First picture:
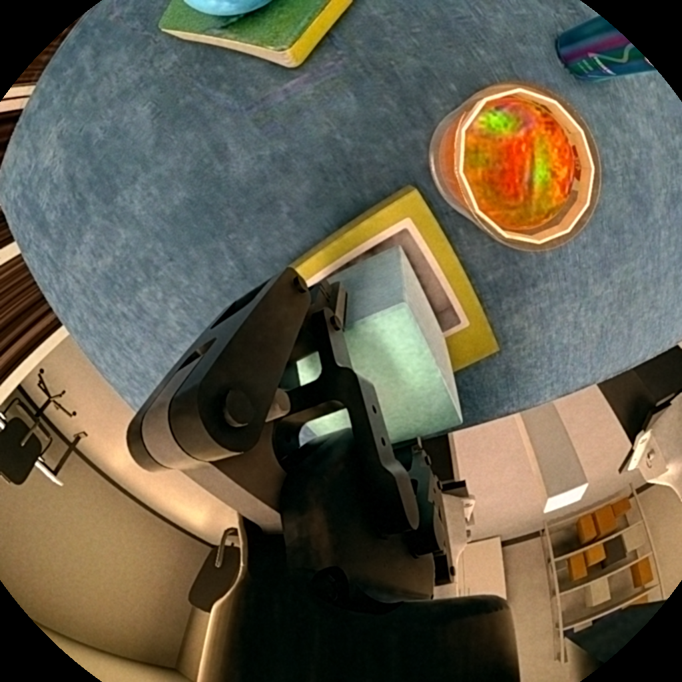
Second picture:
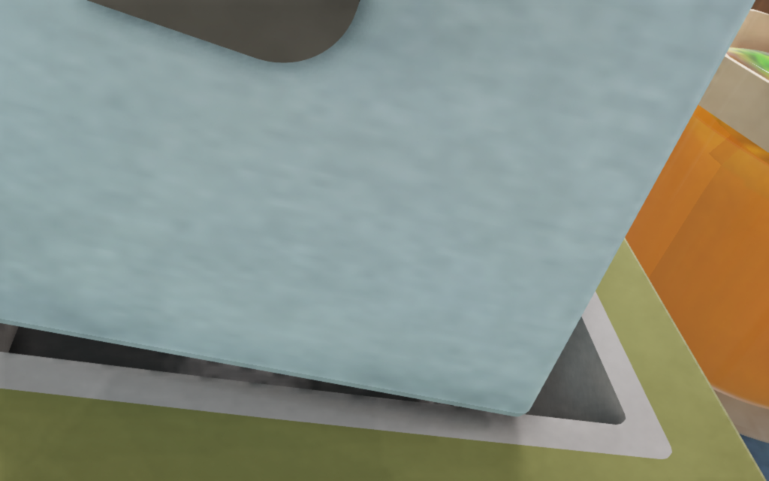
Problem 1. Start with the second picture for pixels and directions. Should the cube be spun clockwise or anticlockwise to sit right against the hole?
anticlockwise
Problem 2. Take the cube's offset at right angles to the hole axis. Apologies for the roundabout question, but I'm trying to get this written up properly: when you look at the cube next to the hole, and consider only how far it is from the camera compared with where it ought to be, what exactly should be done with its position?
Move it farther from the camera
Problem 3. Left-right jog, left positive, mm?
-10.2 mm
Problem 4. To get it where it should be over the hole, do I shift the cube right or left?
right
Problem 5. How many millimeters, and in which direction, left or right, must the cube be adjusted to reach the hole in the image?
10.2 mm, right
